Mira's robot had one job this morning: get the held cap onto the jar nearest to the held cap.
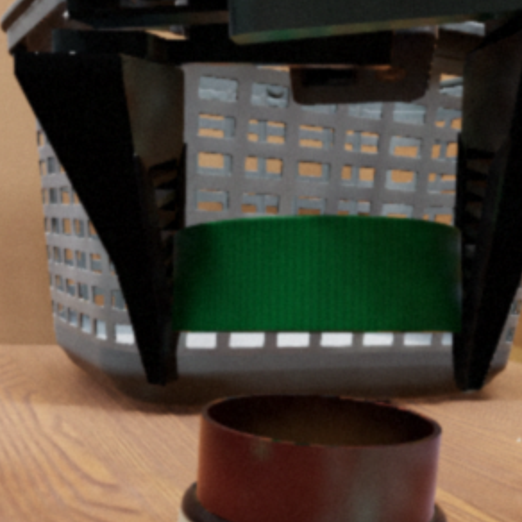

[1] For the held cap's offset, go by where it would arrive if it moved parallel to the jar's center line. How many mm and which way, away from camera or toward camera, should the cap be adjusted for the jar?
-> 3.4 mm away from the camera.
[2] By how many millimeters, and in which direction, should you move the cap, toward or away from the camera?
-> 3.4 mm away from the camera
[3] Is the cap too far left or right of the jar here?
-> left
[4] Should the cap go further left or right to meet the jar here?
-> right
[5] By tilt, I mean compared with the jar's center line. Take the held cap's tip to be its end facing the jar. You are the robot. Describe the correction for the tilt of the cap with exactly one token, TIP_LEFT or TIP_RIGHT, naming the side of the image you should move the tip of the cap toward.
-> TIP_LEFT
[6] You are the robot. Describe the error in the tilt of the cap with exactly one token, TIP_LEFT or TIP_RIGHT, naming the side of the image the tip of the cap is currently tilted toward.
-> TIP_RIGHT
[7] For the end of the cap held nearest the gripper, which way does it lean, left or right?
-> left
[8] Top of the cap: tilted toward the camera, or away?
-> Away
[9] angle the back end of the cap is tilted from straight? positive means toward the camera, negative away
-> -7°
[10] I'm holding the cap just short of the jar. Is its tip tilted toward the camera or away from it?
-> Toward the camera.
